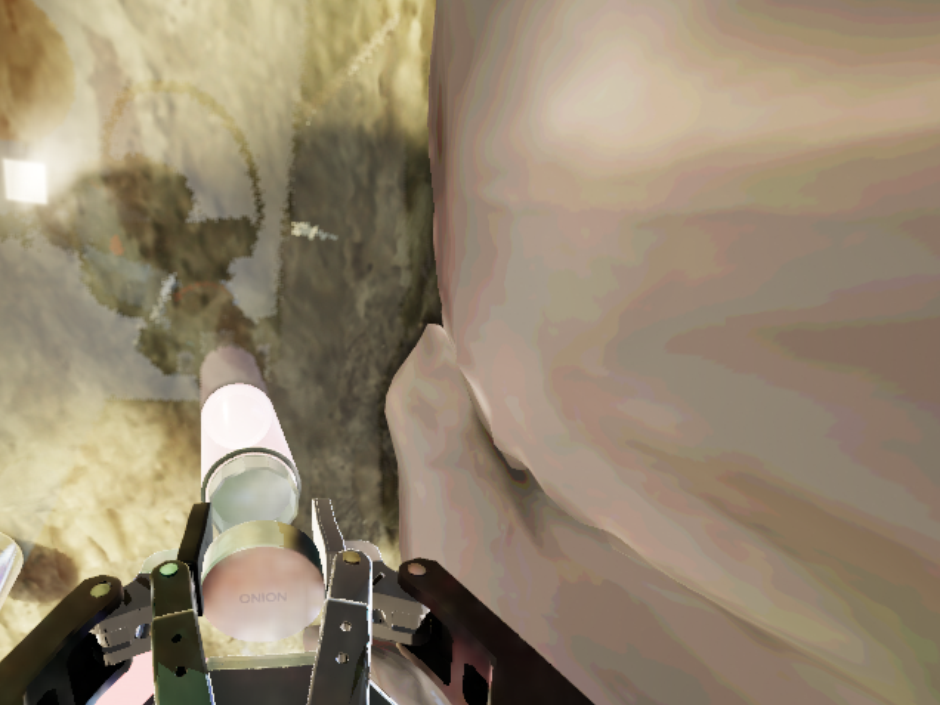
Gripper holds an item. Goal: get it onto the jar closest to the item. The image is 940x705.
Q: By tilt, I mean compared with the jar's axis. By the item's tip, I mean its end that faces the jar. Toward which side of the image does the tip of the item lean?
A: Right
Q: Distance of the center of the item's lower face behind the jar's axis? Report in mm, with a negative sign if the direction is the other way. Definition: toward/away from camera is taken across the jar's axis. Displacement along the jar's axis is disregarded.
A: 10
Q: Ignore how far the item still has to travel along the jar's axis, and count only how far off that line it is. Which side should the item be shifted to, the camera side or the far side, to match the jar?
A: The camera side, 10 mm.
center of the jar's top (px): (254, 506)
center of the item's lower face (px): (262, 568)
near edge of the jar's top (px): (247, 467)
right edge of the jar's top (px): (299, 496)
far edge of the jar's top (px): (261, 542)
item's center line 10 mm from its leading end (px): (262, 590)
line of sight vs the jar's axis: 36°
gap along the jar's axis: 24 mm
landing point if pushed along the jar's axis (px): (254, 526)
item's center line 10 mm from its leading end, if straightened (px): (266, 590)
